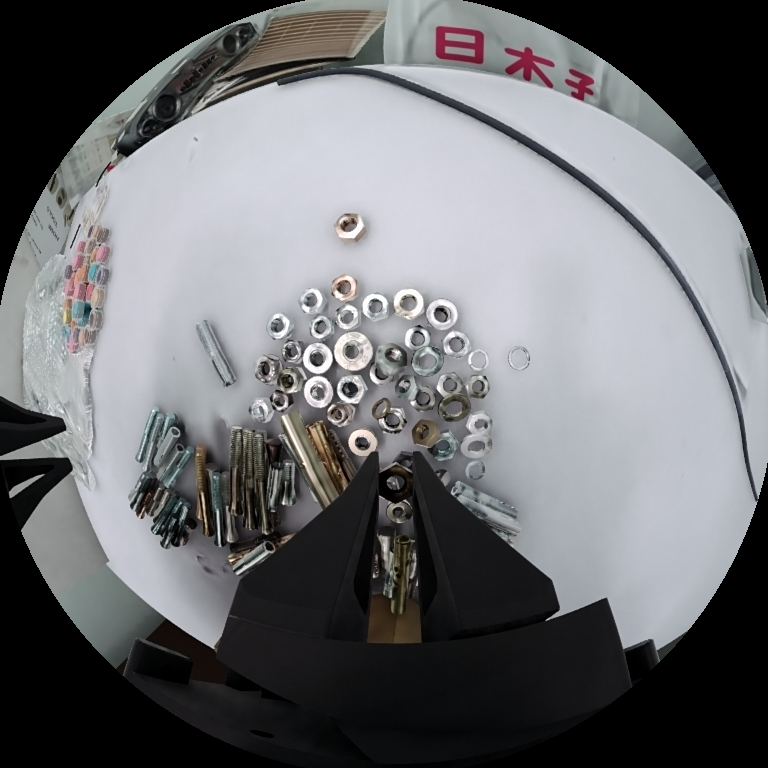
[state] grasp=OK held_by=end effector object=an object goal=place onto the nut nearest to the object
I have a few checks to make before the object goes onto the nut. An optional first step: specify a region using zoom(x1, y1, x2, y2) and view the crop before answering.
zoom(340, 420, 450, 530)
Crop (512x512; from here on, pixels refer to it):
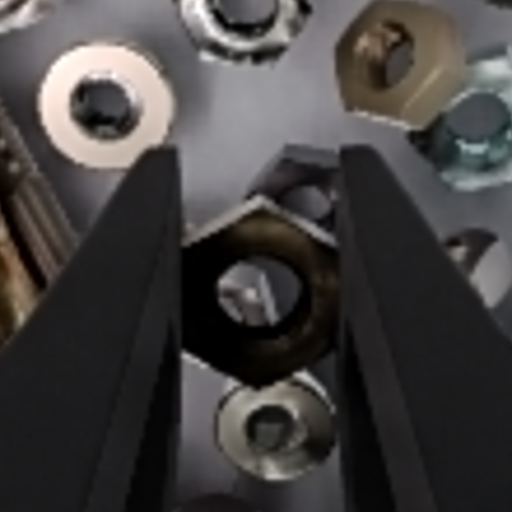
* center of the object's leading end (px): (258, 284)
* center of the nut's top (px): (304, 214)
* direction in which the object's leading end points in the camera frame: [0.02, 0.14, 0.99]
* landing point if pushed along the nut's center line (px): (280, 171)
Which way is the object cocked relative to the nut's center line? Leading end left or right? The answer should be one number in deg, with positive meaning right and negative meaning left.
-4
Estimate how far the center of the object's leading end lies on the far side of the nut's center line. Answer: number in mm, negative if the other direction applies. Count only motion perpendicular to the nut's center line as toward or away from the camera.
-4.9
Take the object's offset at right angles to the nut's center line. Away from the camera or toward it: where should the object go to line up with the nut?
Away from it
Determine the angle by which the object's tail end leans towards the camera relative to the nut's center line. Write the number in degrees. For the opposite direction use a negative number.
14
